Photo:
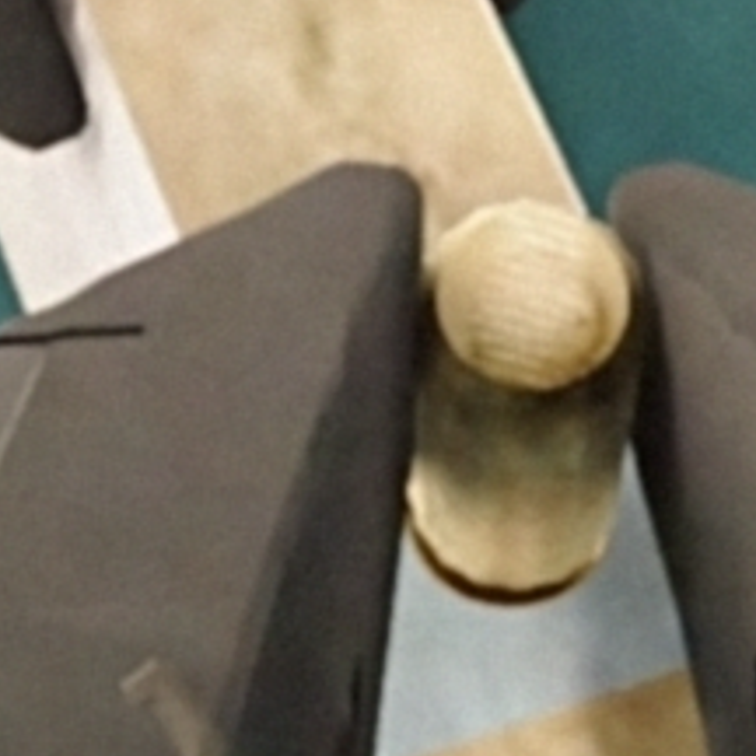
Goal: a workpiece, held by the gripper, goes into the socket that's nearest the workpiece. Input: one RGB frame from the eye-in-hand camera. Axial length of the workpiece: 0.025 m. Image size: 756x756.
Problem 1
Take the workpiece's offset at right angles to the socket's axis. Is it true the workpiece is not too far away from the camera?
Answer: Yes
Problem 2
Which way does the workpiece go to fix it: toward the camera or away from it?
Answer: Away from the camera, 1.9 mm.
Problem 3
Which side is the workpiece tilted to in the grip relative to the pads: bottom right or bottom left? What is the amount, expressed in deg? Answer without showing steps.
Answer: 0°
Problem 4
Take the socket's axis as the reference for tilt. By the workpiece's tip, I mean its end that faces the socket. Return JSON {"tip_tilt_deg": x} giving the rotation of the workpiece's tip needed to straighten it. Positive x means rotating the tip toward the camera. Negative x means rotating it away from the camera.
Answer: {"tip_tilt_deg": 12}
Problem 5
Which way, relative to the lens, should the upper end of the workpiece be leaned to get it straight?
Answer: Away from the lens
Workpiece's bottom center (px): [514, 497]
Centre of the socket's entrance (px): [508, 516]
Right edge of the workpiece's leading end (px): [617, 504]
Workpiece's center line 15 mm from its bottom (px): [524, 382]
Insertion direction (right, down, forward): [0.01, 0.57, 0.82]
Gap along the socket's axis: 5.3 mm
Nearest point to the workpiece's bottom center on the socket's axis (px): [511, 454]
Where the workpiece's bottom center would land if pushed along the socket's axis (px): [510, 559]
